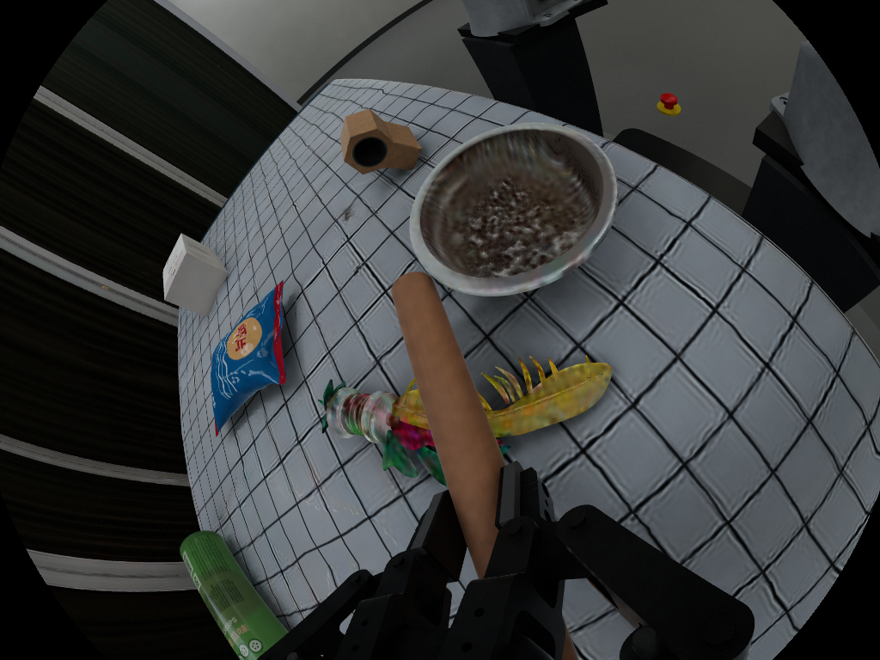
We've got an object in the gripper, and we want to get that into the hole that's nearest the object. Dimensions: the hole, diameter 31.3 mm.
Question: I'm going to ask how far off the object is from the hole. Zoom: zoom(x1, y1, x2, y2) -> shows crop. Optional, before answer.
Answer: zoom(230, 70, 600, 440)
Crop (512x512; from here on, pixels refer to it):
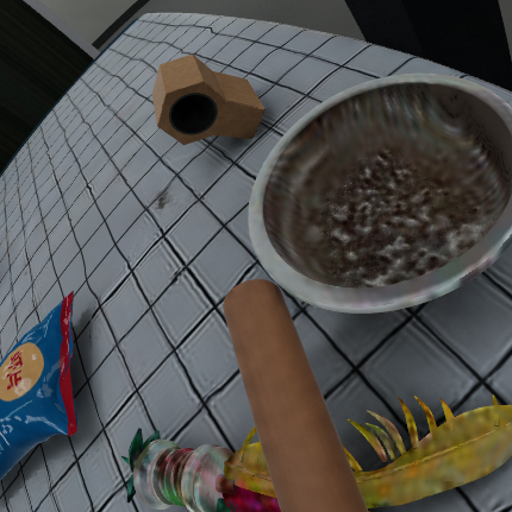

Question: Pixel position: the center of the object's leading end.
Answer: (252, 301)

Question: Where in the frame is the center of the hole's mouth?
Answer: (193, 114)

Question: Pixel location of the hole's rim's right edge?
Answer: (214, 107)

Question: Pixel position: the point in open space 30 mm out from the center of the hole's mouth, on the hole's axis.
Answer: (199, 133)

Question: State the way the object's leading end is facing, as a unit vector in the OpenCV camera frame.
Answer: [-0.28, -0.77, 0.58]

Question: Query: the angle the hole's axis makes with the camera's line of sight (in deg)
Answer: 28

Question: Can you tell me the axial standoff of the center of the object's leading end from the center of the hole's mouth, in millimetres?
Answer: 177.9

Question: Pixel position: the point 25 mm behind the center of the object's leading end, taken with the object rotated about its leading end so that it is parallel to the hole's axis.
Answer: (267, 347)

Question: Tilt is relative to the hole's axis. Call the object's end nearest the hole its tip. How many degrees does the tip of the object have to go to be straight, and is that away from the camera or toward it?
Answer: 7°, toward the camera

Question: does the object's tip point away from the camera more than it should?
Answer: yes

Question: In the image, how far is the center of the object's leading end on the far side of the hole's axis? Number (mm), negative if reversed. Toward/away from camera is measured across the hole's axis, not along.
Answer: 0.2

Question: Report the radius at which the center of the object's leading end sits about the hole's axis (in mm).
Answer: 0.5
